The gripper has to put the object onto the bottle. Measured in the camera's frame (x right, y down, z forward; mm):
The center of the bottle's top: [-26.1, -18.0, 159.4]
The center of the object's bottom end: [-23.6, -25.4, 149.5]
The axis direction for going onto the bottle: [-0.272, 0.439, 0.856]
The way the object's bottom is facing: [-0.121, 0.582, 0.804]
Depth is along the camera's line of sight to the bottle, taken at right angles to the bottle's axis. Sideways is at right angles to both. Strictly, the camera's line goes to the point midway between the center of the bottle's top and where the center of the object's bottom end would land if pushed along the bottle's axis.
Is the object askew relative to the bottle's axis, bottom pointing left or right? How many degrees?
Right, 9.6 degrees
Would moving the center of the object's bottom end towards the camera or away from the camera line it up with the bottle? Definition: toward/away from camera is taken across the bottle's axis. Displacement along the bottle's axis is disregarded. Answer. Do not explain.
Towards
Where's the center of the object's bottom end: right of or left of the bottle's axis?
Left
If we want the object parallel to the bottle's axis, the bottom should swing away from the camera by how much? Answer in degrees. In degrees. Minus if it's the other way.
7.6
